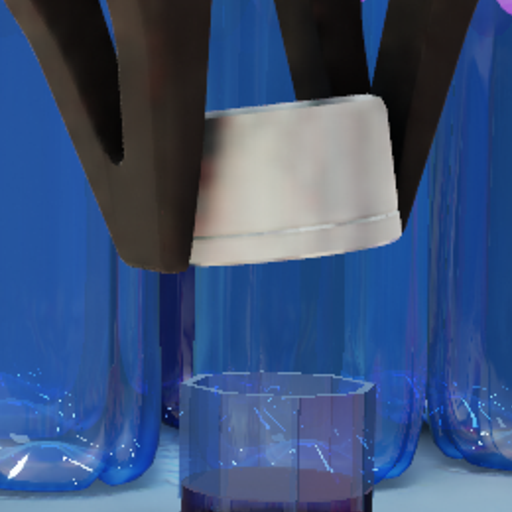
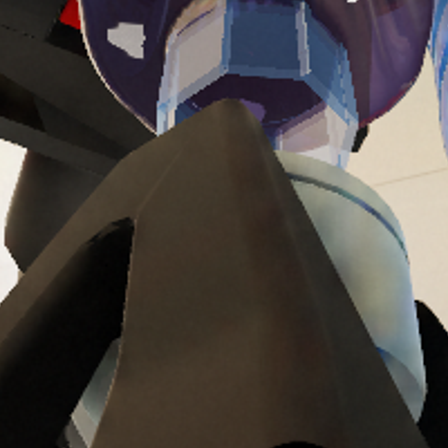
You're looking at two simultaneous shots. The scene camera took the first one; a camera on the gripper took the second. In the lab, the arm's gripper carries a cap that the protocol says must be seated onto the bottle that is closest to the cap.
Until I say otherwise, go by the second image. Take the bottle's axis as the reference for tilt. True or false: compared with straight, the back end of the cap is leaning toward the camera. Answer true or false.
true
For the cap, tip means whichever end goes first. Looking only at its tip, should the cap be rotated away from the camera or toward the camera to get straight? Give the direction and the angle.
Toward the camera, 7°
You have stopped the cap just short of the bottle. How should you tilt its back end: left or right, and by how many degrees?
Right, 3°
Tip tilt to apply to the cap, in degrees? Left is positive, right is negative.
+3°
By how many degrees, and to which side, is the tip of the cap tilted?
3° to the right
